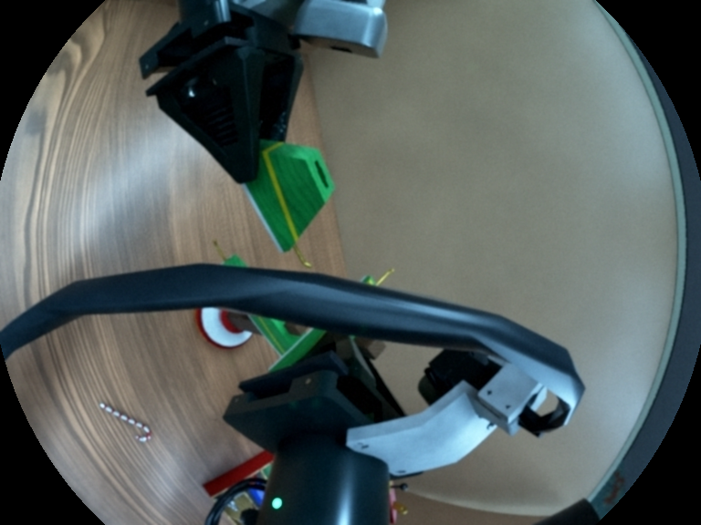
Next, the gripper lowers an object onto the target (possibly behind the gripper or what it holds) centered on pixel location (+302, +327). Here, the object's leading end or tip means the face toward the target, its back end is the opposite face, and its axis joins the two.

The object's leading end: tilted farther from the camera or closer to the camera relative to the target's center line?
Farther
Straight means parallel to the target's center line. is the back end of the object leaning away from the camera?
no
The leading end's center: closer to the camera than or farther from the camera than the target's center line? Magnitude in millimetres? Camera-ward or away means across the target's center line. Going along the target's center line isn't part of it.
Farther, 2.1 mm
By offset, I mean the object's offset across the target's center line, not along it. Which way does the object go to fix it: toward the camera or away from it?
Toward the camera, 2.1 mm.
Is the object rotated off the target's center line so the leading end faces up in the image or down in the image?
Up
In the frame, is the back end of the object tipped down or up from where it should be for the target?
down
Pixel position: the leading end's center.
(328, 330)
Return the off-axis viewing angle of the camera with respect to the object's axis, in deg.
30°
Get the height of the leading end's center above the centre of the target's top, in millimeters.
34.5 mm
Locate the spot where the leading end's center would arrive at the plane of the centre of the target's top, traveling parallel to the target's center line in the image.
(303, 327)
